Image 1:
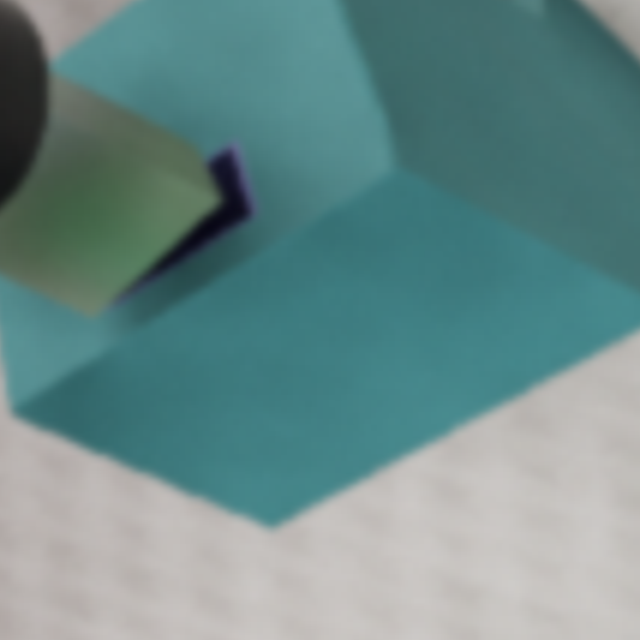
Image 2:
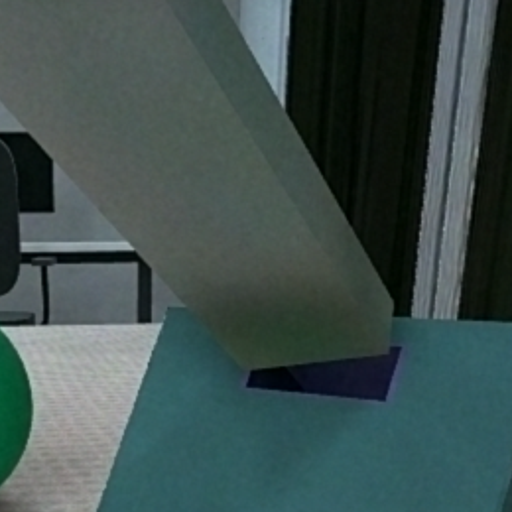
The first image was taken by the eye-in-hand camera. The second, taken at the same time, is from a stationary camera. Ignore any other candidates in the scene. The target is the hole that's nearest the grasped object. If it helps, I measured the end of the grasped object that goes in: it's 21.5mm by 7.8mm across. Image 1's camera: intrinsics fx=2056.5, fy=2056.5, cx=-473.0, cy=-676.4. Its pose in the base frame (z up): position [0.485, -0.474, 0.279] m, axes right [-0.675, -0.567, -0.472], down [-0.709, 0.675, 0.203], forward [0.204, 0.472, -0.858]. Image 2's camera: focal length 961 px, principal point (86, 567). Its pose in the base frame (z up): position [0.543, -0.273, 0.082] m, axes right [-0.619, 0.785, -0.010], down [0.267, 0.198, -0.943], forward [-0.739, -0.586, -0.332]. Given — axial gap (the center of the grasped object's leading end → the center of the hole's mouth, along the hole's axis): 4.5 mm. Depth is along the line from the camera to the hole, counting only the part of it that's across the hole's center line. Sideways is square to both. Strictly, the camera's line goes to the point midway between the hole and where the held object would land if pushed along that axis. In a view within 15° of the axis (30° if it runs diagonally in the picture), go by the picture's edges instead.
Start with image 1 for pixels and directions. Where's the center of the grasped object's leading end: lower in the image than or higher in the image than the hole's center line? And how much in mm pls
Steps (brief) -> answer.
Leading end at (145, 232), hole at (170, 226)
Gap along the axis ≈ 4.5 mm
Pushed straight in, it lands at (174, 246)
Its miss has a component of 16.8 px toward the bottom of the picture
Scale that way ≈ 9.11 px/mm
Offset = 16.8 / 9.11 = 1.8 mm
=> lower, 1.8 mm
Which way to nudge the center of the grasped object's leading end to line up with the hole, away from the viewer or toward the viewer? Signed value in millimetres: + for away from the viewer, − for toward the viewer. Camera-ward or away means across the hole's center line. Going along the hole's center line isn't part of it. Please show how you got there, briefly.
Image 1: leading end at (145, 232), hole at (170, 226)
Image 2: leading end at (316, 338), hole at (320, 367)
Let g be the gap along the axis, d the offset away from image 1's camera, and s the offset downward in image 1
s ≈ 1.8 mm
In image 1 it looks 2.2 mm out along the axis: 0.74 g + 0.67 d = 2.2
In image 2 it looks 3.8 mm out along the axis: 0.56 g - 0.83 d - 0.04 s = 3.8
Solving: g = 4.5 mm, d = -1.7 mm
=> 1.7
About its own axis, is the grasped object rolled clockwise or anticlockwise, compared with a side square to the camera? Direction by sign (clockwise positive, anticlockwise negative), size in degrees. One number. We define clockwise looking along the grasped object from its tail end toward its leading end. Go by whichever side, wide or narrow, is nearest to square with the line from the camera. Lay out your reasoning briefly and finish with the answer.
Across its leading end, its midline runs from (84, 291) to (209, 172)
Square to the camera, that would run from (111, 326) to (179, 141)
So it's rolled about 34° clockwise
=> 34
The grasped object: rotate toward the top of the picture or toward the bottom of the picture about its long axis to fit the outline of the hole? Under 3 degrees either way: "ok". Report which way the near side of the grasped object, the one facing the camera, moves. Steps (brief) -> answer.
Across its leading end, its midline runs from (84, 291) to (209, 172)
Matched to the hole, that would run from (79, 275) to (215, 187)
So it's rolled about 11° toward the top of the picture
=> down
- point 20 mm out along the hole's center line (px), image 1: (39, 162)
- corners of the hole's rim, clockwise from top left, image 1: (96, 237), (231, 146), (251, 214), (110, 305)
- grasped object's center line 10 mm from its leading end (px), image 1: (80, 200)
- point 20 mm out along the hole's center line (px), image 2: (269, 298)
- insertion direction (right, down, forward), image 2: [0.53, 0.29, 0.80]
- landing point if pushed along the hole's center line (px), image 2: (326, 352)
